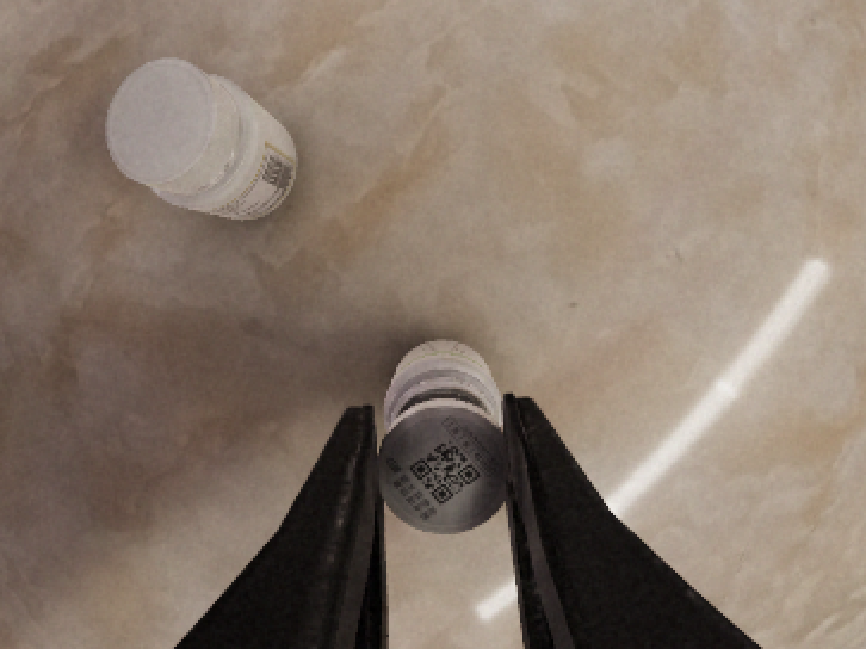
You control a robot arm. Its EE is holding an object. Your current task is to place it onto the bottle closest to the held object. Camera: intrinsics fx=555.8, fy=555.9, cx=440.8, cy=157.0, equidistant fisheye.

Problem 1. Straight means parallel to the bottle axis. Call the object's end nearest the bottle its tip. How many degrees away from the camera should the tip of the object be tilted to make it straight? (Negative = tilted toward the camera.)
-10°
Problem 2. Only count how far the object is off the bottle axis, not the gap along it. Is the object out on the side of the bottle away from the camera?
Yes
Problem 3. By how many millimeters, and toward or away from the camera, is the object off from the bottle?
3 mm away from the camera.
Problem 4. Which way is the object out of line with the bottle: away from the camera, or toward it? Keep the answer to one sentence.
It is out of line away from the camera.
